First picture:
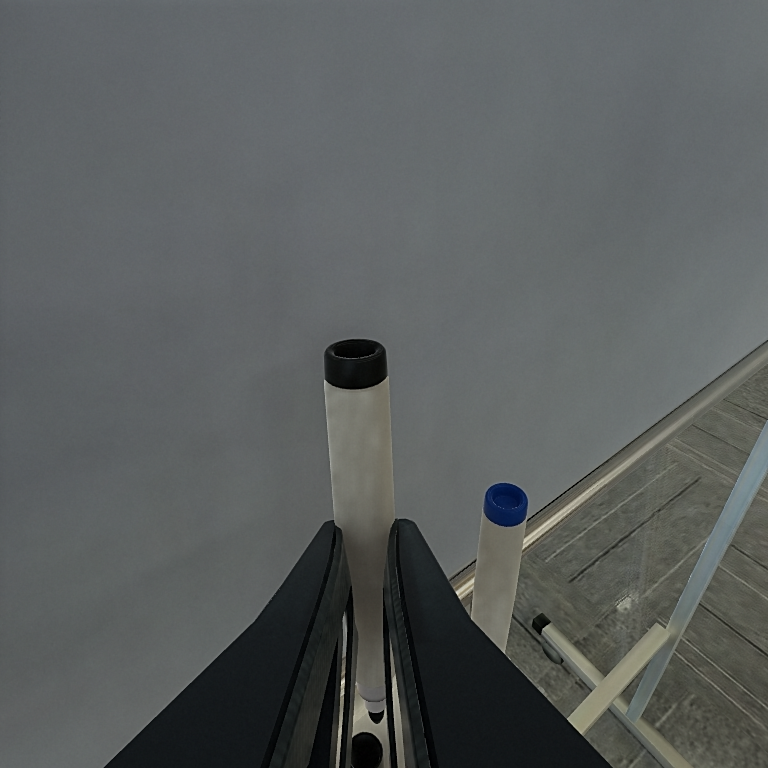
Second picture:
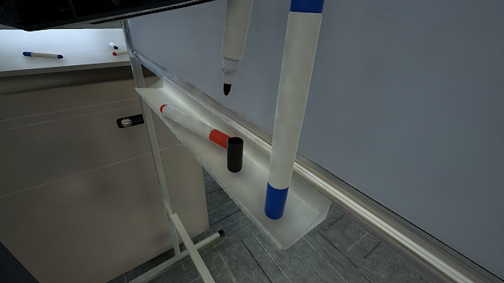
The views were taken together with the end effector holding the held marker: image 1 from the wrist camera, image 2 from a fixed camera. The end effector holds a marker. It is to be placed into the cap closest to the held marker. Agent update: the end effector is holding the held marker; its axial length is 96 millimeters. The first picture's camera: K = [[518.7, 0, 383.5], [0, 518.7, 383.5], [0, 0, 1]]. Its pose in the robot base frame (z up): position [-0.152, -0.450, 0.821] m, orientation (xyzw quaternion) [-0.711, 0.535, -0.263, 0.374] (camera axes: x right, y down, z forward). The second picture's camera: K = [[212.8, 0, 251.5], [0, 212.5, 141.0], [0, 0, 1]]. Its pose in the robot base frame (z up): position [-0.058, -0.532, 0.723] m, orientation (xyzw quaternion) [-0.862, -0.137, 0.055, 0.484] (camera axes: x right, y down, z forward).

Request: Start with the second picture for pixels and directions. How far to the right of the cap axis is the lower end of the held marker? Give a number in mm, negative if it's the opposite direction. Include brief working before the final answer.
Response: Lower end at (225, 95), cap at (235, 140)
Gap along the axis ≈ 31.6 mm
Pushed straight in, it lands at (227, 144)
Its miss has a component of 7.9 px left
Scale that way ≈ 1.6 px/mm
Offset = 7.9 / 1.6 = 4.9 mm
=> -4.9
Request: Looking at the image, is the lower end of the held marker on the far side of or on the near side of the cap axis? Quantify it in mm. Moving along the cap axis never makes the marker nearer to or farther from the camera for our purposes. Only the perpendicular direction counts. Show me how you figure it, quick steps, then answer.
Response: The second picture: lower end at (225, 95), cap at (235, 140)
The first picture: lower end at (376, 721), cap at (364, 752)
Let g be the gap along the axis, d the offset away from the second picture's camera, and s the offset to the right in the second picture
s ≈ -5.0 mm
In the second picture it looks 24.6 mm out along the axis: 0.85 g + 0.52 d + 0.01 s = 24.6
In the first picture it looks 3.9 mm across the axis (right is positive): -1.0 d + 0.08 s = 3.9
Solving: g = 31.6 mm, d = -4.3 mm
=> near side, 4.3 mm
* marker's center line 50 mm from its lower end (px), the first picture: (367, 565)
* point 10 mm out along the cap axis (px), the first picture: (362, 737)
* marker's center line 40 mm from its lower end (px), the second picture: (238, 10)
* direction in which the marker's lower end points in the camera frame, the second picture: [-0.20, 0.84, 0.51]
